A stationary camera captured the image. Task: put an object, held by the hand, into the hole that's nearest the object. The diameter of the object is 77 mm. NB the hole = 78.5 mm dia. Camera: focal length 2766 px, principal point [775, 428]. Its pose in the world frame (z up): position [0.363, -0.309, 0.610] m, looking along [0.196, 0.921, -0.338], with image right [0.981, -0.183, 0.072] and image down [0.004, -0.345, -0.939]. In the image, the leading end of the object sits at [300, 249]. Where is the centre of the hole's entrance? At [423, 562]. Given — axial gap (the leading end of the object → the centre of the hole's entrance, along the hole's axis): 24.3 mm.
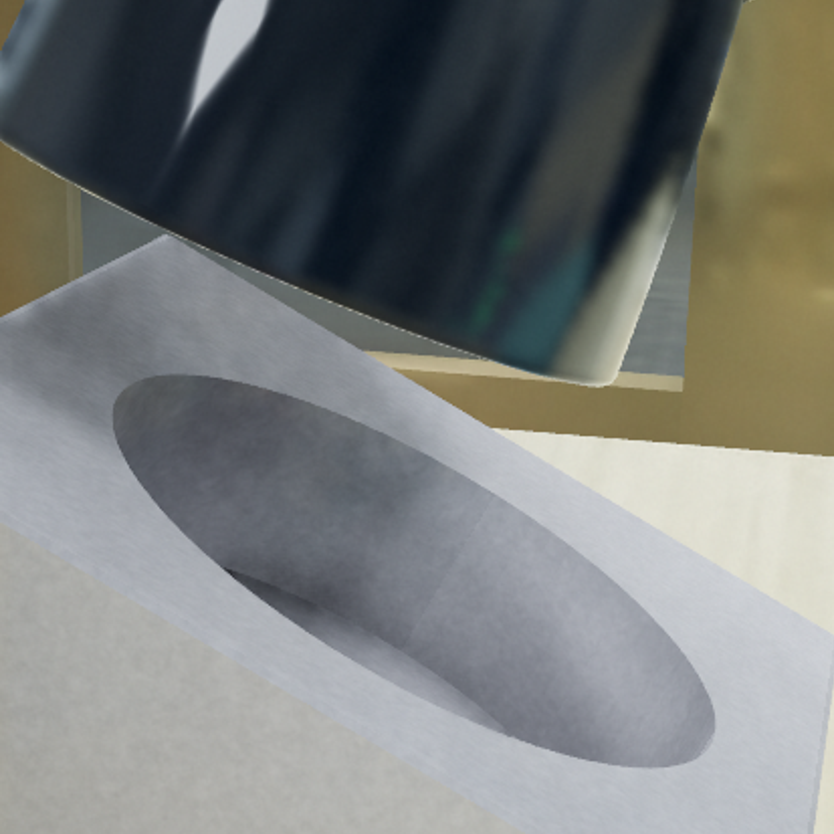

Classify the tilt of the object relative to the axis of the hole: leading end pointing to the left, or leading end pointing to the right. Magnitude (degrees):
right, 7 degrees
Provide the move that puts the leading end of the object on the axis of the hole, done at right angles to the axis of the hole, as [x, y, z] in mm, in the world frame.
[25.6, -8.5, -13.3]
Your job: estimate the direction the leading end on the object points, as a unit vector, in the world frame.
[-0.38, -0.16, -0.91]
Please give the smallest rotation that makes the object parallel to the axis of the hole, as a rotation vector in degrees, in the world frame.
[8, 5, -4]
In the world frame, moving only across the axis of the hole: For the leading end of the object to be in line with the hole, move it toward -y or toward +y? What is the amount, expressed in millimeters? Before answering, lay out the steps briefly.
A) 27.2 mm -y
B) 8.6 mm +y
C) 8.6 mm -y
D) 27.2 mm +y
Move to the right ≈ 30.0 mm, along [0.87, -0.21, -0.45]
Move further from the camera ≈ -2.3 mm, along [0.18, 0.98, -0.10]
y: 30.0 × -0.21 + -2.3 × 0.98 = -8.6 mm
Answer: C
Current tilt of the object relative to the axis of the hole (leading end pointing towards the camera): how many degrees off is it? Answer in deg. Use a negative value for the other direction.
+8
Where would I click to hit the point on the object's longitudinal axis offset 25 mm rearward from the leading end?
[386, 45]
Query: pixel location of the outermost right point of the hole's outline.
[715, 727]
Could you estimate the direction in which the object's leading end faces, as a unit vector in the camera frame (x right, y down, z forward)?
[-0.41, 0.91, 0.09]
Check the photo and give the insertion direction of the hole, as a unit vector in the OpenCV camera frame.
[-0.52, 0.83, 0.21]
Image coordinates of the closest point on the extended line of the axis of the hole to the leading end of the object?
[528, 387]
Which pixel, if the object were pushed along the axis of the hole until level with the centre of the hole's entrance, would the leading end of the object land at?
[198, 427]
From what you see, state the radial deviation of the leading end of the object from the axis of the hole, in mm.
30.0 mm
